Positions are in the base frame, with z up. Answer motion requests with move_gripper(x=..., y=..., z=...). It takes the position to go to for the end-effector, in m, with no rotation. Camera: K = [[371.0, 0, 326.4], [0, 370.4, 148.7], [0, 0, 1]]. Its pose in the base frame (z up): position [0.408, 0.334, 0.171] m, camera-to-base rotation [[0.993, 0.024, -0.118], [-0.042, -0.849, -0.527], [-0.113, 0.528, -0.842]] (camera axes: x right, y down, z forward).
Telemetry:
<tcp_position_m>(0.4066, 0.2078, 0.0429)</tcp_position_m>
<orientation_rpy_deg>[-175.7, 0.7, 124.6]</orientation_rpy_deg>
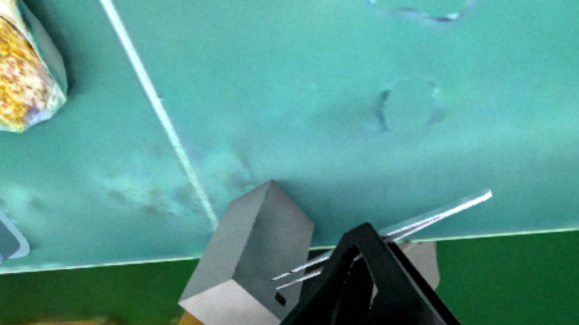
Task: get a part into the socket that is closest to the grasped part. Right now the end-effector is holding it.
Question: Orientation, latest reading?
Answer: [-175.7, 0.7, 124.6]

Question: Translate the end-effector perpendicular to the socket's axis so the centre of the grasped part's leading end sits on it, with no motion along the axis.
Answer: move_gripper(x=0.4119, y=0.1998, z=0.0446)
